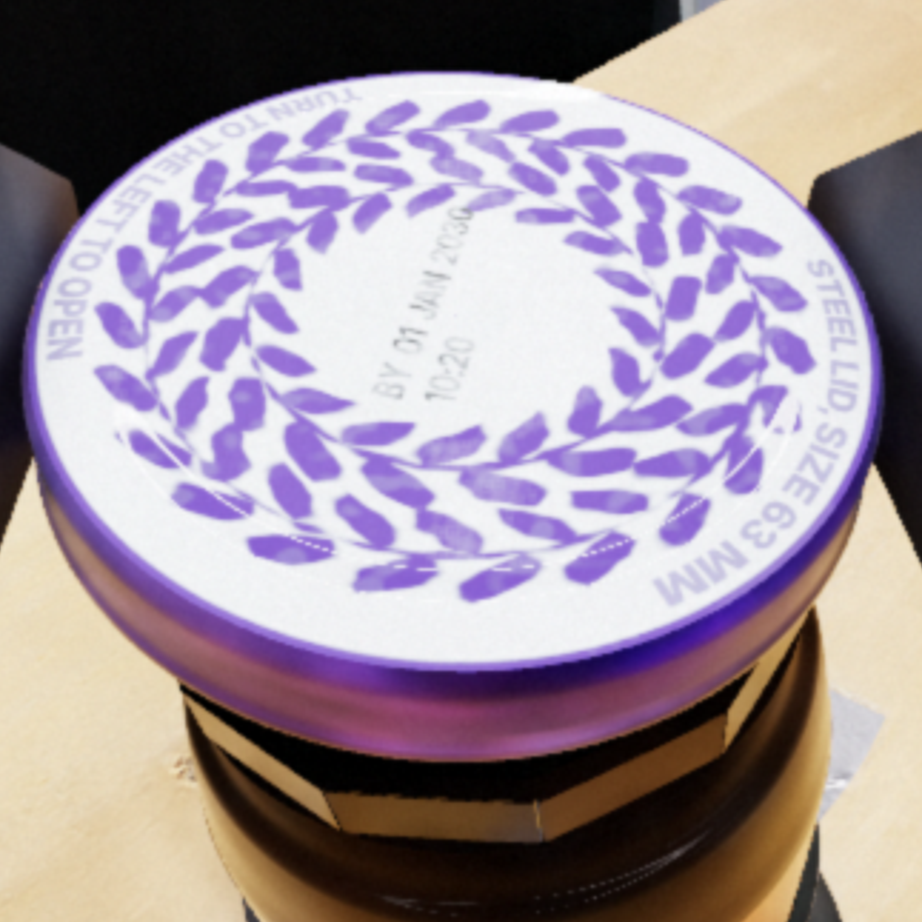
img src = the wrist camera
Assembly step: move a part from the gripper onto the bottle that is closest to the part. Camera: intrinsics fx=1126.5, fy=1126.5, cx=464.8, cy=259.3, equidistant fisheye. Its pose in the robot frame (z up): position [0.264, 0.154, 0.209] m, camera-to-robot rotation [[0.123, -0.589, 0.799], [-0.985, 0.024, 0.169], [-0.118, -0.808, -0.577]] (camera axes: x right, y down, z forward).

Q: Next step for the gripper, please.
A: Tilt the part's tail end 8.0° to the left and 5.4° away from the viewer, pivoting on its bottom. Then slide it straight on.

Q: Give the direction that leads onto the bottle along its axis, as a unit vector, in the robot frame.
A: [0.00, 0.00, -1.00]

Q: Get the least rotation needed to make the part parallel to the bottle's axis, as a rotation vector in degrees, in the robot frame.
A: [-9, 3, 0]

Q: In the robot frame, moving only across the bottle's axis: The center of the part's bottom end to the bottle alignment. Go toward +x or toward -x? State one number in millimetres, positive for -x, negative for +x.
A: 0.0

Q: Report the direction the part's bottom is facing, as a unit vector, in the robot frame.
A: [0.06, 0.16, -0.99]

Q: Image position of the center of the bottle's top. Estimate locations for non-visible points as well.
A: [472, 502]

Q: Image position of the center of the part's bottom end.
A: [452, 377]

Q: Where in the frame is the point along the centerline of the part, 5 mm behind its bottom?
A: [453, 332]

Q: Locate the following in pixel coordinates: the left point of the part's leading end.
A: [39, 401]

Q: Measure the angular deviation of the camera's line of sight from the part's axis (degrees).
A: 44.1

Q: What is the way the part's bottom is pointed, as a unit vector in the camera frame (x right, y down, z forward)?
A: [-0.03, 0.77, 0.64]

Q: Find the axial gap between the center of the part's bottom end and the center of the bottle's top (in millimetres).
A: 14.9

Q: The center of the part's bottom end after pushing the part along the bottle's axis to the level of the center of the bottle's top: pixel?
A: [473, 502]
